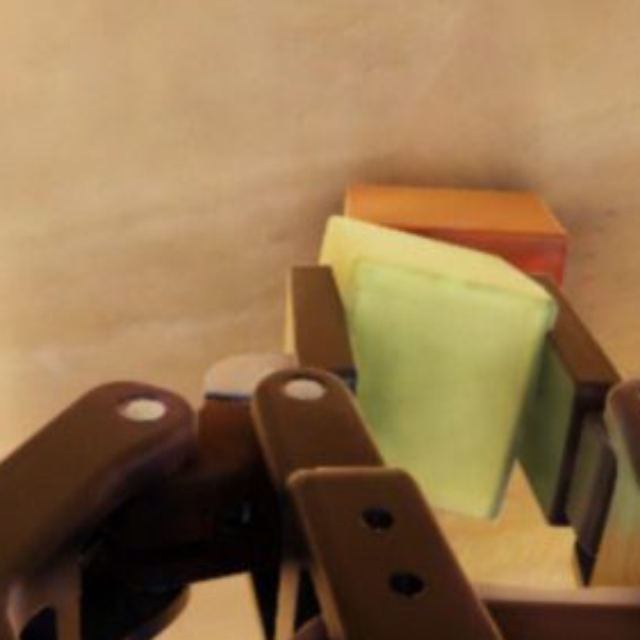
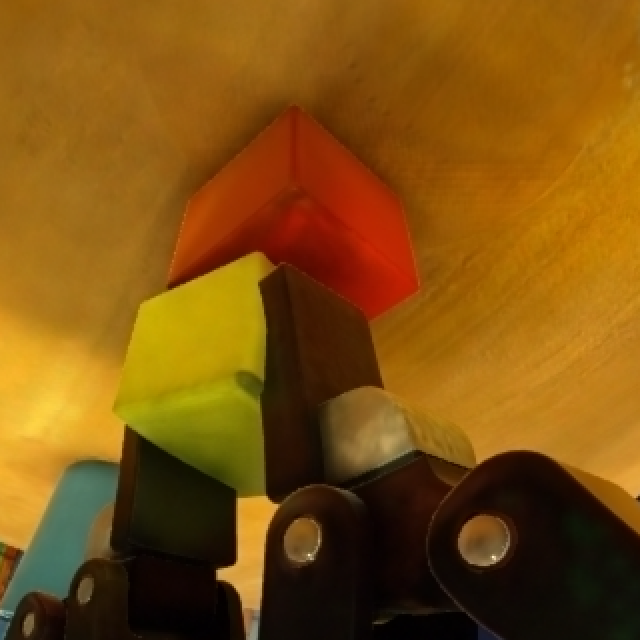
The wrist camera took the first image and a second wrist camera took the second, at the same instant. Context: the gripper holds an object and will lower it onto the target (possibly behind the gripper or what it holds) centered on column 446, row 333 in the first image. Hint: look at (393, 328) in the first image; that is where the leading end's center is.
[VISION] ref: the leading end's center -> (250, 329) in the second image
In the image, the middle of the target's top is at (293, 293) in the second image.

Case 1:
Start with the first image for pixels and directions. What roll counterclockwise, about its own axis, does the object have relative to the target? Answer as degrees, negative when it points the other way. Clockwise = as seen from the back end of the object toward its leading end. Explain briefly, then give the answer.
Across its leading end, its midline runs from (307, 310) to (480, 347)
Matched to the target, that would run from (305, 323) to (482, 334)
So it's rolled about 9° clockwise
Answer: -9
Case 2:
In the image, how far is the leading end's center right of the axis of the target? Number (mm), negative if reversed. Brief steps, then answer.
Leading end at (393, 328), target at (446, 333)
Gap along the axis ≈ 4.9 mm
Pushed straight on, it lands at (391, 318)
Its miss has a component of 49.5 px left
Scale that way ≈ 5.91 px/mm
Offset = 49.5 / 5.91 = 8.4 mm
Answer: -8.4
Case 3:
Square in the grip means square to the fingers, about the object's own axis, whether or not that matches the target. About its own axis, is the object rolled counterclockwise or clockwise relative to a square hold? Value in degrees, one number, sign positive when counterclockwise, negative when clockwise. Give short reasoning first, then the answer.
Across its leading end, its midline runs from (307, 310) to (480, 347)
Square in the fingers, that would run from (305, 323) to (482, 334)
So it's rolled about 8° clockwise
Answer: -8
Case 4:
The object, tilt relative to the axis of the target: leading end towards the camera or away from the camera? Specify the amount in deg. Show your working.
If it were straight, the object would be seen about 22° from end-on
It's seen about 17° from end-on
Its back end leans 22 - 17 = 5° towards the camera, so its leading end points away from the camera
Answer: Away, 5°
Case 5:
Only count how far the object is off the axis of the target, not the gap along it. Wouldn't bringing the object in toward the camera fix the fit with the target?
No
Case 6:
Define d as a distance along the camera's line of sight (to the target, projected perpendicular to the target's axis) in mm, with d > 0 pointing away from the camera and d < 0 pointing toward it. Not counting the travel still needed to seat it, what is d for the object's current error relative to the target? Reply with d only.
-5.1
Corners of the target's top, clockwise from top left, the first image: (345, 223), (572, 235), (542, 436), (330, 423)
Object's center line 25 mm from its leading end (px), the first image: (404, 377)
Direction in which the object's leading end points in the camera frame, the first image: [0.08, -0.25, 0.97]
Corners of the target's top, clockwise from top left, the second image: (160, 290), (294, 182), (426, 289), (291, 370)
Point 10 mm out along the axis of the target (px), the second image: (293, 333)
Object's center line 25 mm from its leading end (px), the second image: (227, 438)
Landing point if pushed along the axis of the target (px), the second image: (252, 310)
